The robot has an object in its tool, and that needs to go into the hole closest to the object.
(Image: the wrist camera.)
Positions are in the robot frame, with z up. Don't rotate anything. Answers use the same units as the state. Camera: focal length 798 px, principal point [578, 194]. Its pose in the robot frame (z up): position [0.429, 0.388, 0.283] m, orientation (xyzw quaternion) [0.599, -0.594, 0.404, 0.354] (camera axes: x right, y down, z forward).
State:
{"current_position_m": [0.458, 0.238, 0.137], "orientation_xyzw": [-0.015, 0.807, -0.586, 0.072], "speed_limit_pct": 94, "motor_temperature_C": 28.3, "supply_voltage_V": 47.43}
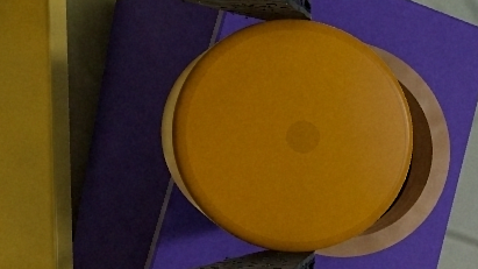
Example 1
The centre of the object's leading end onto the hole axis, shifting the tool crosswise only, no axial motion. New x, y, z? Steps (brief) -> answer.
Now at [0.458, 0.238, 0.137]
Move by [-0.001, -0.021, 0.015]
x: 0.458 - 0.001 = 0.457
y: 0.238 - 0.021 = 0.217
z: 0.137 + 0.015 = 0.152
=> [0.457, 0.217, 0.152]
